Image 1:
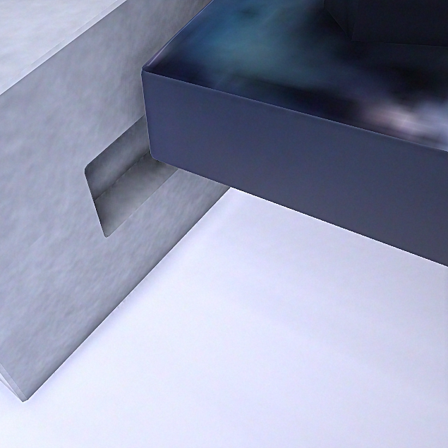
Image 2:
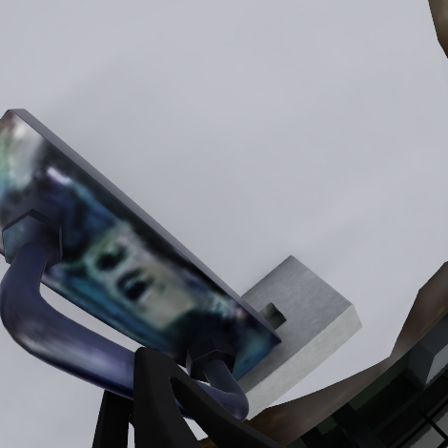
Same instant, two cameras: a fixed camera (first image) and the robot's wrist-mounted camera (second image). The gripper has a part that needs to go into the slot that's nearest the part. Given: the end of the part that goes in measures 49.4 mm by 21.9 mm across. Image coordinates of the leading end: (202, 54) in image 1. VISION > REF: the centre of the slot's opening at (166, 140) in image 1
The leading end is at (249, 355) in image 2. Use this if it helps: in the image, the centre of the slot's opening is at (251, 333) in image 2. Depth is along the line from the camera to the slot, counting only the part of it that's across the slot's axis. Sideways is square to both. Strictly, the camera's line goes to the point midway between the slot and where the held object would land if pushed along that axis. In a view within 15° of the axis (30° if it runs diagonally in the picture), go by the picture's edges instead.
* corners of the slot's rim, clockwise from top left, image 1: (83, 168), (226, 42), (229, 119), (105, 239)
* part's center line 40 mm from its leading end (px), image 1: (401, 94)
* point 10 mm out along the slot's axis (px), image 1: (199, 154)
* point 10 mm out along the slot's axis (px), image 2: (244, 326)
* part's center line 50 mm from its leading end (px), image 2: (198, 323)
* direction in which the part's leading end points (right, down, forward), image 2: [0.61, 0.54, 0.58]
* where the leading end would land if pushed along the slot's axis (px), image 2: (253, 359)
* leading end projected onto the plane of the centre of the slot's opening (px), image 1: (183, 48)

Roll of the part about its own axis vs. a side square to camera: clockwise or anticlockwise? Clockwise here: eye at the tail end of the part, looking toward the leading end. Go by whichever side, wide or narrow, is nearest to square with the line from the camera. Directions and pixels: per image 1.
anticlockwise

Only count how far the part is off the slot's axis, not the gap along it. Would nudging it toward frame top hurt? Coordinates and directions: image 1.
Yes

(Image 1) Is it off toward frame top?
Yes

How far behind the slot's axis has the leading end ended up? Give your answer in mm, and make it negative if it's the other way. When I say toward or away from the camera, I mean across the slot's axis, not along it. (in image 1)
-7.0

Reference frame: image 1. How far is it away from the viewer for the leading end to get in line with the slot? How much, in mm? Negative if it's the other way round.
7.0

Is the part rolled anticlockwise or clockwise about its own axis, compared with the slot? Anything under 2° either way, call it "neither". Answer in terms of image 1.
clockwise

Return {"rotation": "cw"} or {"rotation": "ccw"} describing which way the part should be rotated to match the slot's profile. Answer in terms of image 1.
{"rotation": "ccw"}

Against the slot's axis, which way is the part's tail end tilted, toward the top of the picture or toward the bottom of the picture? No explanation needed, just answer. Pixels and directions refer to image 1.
up

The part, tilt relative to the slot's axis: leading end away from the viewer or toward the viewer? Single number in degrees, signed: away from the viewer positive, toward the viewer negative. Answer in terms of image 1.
-6

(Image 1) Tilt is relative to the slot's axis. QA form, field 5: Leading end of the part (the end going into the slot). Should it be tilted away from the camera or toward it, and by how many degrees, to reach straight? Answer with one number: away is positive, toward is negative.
6°

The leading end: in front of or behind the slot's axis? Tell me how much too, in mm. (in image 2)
in front, 18.2 mm

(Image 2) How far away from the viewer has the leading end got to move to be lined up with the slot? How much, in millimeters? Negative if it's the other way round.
18.2
